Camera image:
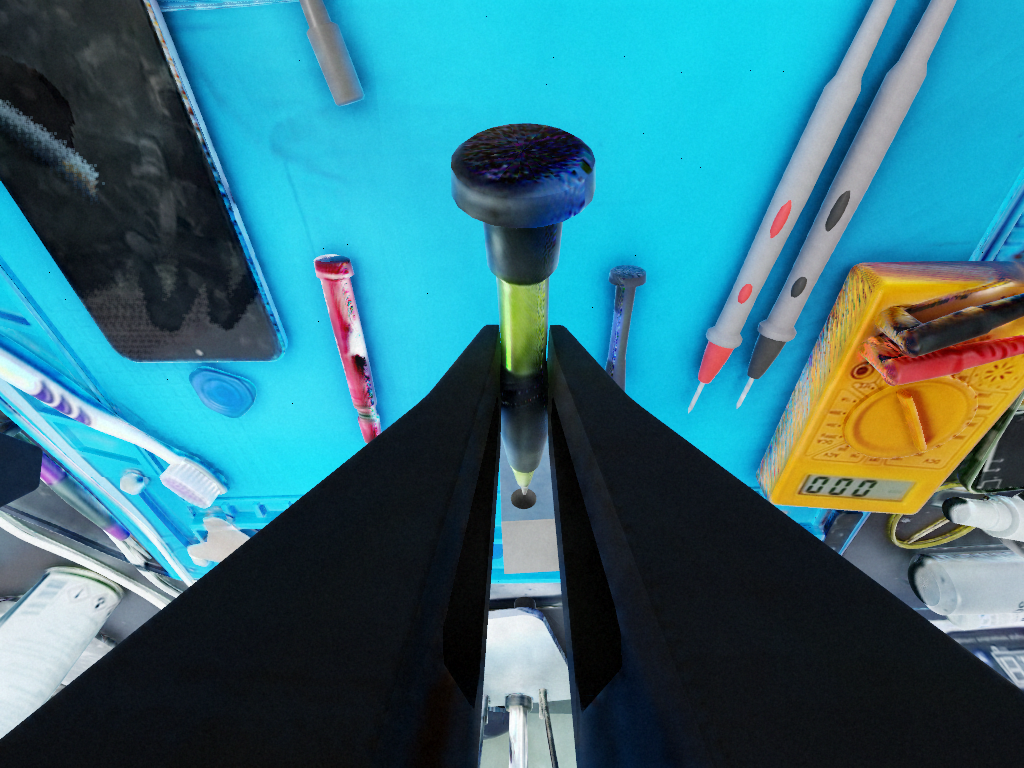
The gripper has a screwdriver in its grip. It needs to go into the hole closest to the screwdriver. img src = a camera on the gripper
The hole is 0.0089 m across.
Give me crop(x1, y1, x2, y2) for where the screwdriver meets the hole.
crop(440, 410, 560, 530)
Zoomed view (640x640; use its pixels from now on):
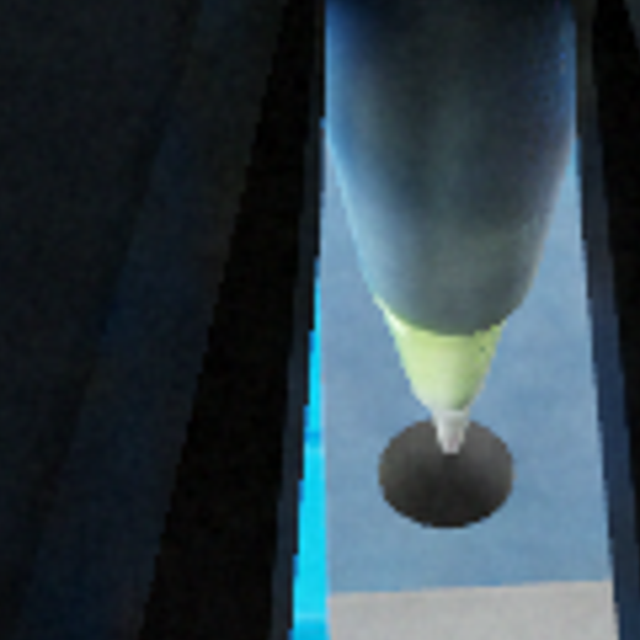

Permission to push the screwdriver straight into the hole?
Not yet. Tilt the screwdriver's tail end 20 degrees to the far side, pivoting on its leading end. Then push it straight in.

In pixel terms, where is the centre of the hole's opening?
(446, 471)

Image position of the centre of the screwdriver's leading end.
(451, 444)

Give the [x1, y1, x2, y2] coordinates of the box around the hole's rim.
[377, 416, 515, 529]

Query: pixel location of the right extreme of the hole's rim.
(517, 471)

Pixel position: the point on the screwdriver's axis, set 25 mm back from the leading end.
(449, 273)

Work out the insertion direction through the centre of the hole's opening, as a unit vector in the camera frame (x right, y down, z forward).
[0.02, 0.82, 0.57]

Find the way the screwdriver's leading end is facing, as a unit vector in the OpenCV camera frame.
[0.03, 0.58, 0.81]

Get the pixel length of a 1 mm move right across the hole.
15.7

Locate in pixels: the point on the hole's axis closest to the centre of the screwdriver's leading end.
(446, 439)

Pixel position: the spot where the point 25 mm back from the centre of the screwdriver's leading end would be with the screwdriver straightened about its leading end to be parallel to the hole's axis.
(448, 146)

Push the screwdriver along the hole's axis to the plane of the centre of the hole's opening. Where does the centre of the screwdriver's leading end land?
(451, 476)

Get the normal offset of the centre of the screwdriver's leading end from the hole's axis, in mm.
0.5 mm
